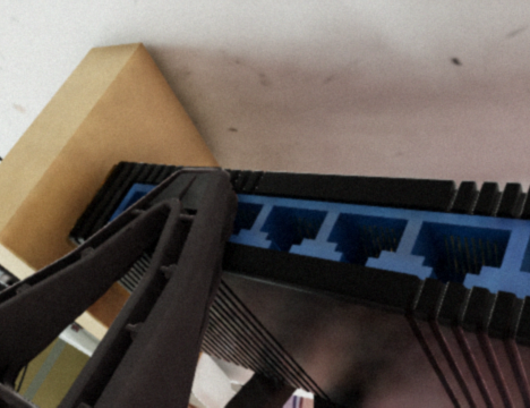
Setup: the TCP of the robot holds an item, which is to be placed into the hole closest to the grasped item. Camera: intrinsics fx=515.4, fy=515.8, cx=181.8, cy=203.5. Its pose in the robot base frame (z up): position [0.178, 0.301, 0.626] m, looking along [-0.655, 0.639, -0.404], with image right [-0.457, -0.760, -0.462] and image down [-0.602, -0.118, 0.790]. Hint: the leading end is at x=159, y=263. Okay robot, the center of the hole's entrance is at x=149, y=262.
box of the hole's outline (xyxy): [62, 162, 211, 344]
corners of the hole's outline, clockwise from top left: x=115, y=162, x=211, y=278, x=177, y=344, x=62, y=239
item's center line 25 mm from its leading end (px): x=219, y=278
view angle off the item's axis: 43°
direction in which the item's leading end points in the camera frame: [-0.69, -0.08, 0.71]
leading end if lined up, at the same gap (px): x=170, y=267
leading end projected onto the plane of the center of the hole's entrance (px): x=138, y=258

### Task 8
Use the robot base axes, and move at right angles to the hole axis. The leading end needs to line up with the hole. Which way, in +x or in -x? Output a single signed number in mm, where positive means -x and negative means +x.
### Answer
+5.5

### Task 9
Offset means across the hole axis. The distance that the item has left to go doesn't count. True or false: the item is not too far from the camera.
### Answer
True

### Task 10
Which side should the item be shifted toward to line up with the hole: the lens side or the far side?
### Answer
the far side

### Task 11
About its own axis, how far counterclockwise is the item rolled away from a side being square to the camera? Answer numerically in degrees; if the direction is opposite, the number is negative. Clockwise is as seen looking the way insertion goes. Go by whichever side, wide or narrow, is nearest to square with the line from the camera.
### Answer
-23

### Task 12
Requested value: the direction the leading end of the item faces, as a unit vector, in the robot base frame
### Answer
[-0.10, 0.99, -0.03]

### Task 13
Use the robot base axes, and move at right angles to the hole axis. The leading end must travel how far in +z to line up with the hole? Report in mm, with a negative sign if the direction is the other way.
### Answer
-1.9

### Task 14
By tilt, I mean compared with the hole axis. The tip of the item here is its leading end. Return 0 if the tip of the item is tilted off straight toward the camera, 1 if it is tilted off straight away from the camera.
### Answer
1

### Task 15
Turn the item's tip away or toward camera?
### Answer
toward

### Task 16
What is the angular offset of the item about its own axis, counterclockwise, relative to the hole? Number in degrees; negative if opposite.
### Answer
0
